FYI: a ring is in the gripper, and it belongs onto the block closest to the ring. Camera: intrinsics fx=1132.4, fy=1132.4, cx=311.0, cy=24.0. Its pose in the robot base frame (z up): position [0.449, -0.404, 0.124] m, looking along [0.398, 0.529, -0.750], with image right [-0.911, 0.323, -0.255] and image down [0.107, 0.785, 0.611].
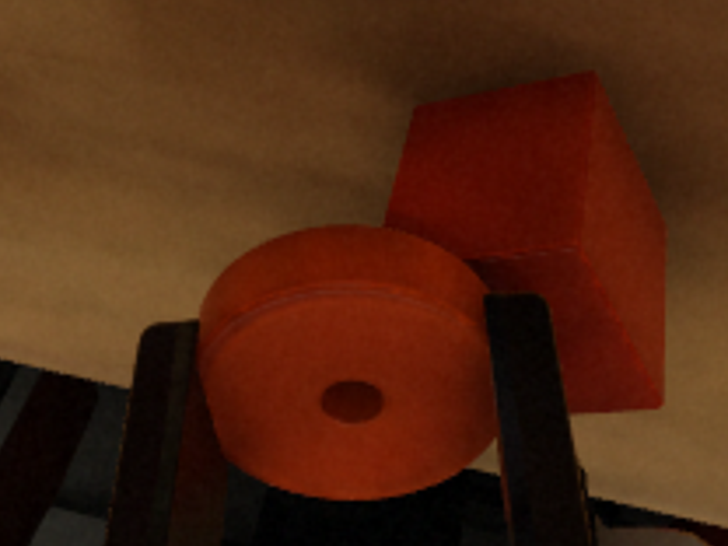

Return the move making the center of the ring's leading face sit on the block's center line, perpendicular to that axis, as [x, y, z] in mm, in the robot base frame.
[-16.8, 12.8, 0.0]

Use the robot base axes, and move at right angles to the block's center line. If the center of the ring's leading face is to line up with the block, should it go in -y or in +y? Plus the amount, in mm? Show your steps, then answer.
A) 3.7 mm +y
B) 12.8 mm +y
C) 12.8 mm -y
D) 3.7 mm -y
Move right ≈ 20.4 mm, along [-0.92, 0.39, 0.00]
Move away from the camera ≈ 5.3 mm, along [0.39, 0.92, 0.00]
y: 20.4 × 0.39 + 5.3 × 0.92 = 12.8 mm
Answer: B

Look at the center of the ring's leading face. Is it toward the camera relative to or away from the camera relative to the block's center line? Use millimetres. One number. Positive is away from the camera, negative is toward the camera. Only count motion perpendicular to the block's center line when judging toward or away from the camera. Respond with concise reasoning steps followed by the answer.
Leading end at [348, 335], block at [516, 344]
Gap along the axis ≈ 8.6 mm
Pushed straight on, it lands at [364, 280]
Its miss has a component of 25.4 px toward the camera
Scale that way ≈ 4.81 px/mm
Offset = 25.4 / 4.81 = 5.3 mm
Answer: -5.3

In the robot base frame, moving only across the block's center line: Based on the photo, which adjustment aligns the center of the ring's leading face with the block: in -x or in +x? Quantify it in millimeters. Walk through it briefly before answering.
Move right ≈ 20.4 mm, along [-0.92, 0.39, 0.00]
Move away from the camera ≈ 5.3 mm, along [0.39, 0.92, 0.00]
x: 20.4 × -0.92 + 5.3 × 0.39 = -16.7 mm
Answer: 16.7 mm -x

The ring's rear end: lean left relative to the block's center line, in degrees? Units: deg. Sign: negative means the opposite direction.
-12

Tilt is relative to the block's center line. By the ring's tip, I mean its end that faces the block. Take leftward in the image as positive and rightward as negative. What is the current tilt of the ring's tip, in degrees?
12°

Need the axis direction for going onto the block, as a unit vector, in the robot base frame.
[0.00, 0.00, -1.00]

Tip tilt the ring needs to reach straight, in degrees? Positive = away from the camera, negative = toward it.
-8°

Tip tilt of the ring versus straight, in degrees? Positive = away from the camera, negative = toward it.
+8°

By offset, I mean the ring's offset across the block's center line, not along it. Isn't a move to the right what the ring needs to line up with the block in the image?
Yes

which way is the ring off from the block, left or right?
left

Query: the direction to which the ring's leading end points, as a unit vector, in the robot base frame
[0.25, 0.05, -0.97]

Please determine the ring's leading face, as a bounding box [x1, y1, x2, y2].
[197, 221, 501, 435]

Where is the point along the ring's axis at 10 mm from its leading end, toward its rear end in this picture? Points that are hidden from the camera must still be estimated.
[348, 401]

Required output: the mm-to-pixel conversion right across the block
8.0

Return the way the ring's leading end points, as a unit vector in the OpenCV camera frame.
[0.03, -0.52, 0.85]

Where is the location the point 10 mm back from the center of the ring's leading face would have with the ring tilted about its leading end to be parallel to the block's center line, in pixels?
[328, 406]
